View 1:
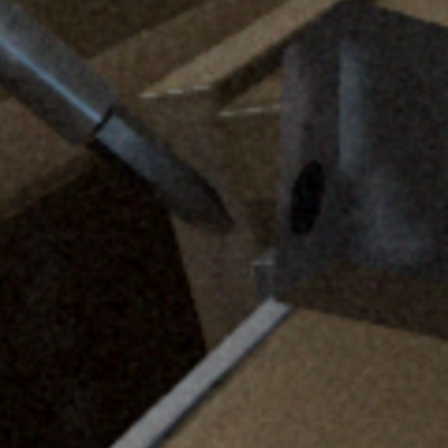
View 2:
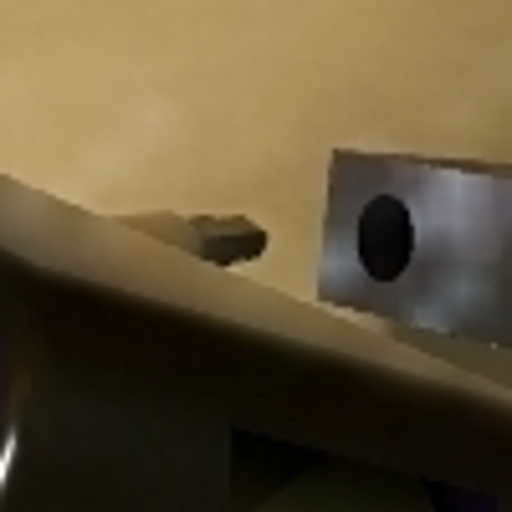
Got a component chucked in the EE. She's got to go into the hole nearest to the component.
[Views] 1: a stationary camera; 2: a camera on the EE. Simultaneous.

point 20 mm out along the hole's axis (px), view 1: [166, 163]
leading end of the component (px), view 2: [261, 237]
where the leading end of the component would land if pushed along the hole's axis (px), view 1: [309, 249]
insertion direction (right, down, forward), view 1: [0.90, 0.29, 0.31]
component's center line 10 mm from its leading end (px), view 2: [219, 243]
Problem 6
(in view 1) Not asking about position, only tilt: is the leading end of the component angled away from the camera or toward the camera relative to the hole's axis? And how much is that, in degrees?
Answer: toward, 8°
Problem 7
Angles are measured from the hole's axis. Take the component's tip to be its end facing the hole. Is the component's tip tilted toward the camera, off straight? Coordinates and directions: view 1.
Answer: Yes.
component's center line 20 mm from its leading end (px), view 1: [108, 128]
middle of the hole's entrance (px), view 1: [306, 198]
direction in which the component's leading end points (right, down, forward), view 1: [0.76, 0.65, 0.06]
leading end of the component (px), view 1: [229, 230]
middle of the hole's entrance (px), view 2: [384, 238]
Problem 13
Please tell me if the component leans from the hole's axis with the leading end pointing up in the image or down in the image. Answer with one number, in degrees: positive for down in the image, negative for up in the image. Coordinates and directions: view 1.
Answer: 25
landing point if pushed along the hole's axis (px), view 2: [341, 242]
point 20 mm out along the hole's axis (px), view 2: [239, 228]
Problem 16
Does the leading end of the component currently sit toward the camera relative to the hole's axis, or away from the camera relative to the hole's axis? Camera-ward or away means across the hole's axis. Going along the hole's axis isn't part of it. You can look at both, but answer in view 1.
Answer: toward
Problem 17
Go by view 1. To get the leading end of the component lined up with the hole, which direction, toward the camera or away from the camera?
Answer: away
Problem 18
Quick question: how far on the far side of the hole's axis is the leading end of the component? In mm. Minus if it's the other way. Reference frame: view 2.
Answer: 7.5
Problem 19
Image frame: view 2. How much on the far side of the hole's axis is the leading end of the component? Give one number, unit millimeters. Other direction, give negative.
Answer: 7.5
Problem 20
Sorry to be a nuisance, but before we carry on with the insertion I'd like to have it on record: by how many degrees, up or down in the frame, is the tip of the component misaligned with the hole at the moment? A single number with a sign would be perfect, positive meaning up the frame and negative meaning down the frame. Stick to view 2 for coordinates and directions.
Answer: +6°
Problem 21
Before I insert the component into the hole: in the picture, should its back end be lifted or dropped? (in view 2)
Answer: Lifted
